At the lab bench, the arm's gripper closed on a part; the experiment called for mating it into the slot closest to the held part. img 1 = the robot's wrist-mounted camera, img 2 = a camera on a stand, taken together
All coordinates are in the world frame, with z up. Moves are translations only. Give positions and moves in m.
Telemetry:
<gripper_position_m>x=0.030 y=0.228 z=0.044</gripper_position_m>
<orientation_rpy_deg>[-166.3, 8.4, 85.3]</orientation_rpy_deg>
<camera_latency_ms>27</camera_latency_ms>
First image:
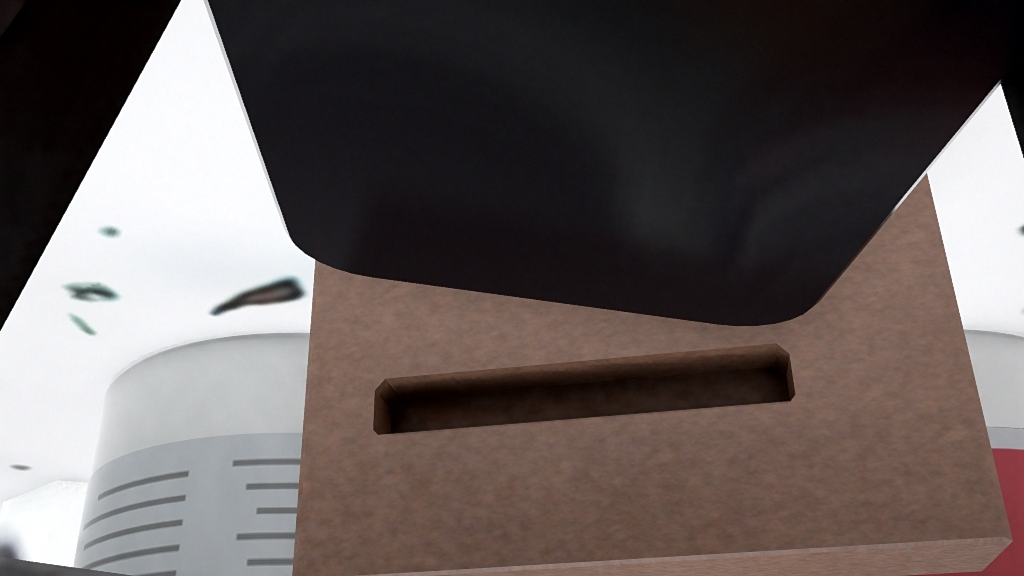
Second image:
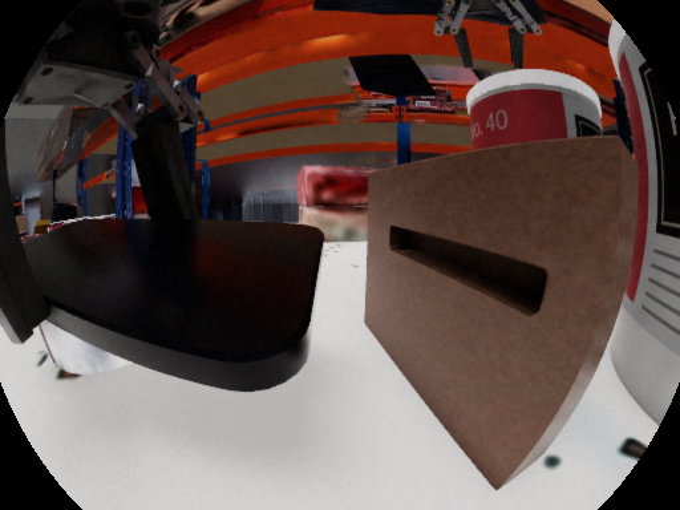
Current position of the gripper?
x=0.030 y=0.228 z=0.044
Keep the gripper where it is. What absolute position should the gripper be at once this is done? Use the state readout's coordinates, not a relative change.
x=0.030 y=0.228 z=0.044
